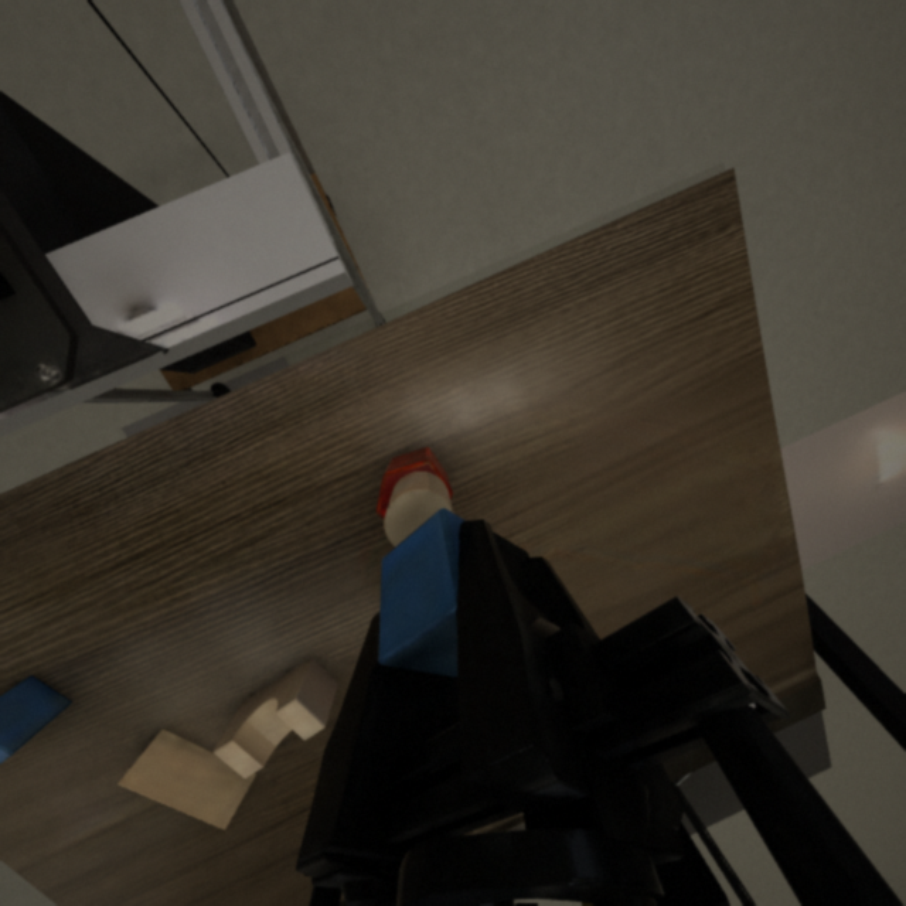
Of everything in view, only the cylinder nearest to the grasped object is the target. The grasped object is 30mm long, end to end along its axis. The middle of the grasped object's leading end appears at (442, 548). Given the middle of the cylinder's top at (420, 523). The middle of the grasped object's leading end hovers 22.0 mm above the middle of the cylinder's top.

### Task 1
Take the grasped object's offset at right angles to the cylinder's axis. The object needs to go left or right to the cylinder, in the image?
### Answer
Left
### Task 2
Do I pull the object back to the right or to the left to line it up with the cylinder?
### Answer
left
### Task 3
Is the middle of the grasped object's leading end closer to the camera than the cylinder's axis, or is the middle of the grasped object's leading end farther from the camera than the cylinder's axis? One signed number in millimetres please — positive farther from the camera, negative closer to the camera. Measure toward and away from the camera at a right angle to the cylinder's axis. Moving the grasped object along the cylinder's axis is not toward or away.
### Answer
-1
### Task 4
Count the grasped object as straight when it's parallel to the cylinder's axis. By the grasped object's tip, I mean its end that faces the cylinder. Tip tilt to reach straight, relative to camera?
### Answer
24° away from the camera.
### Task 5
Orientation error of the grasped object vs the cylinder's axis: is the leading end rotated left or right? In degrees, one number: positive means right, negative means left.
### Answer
-4
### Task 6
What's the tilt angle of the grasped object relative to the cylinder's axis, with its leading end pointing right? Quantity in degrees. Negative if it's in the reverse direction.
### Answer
-4
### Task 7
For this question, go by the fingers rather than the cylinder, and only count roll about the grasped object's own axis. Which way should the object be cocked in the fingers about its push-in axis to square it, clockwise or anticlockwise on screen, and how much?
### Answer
anticlockwise, 6°
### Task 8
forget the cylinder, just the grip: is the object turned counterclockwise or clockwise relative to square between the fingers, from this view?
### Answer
clockwise
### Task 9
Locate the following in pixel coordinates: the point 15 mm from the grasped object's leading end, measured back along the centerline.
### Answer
(449, 592)
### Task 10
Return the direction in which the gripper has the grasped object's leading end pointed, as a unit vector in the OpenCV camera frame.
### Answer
[-0.17, -0.57, 0.81]
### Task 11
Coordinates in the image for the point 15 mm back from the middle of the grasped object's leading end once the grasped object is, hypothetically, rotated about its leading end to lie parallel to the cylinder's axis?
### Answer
(446, 576)
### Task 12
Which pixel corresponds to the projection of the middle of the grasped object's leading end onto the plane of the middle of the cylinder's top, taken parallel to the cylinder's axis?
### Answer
(438, 521)
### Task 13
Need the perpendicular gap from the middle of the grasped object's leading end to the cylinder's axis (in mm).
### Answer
8
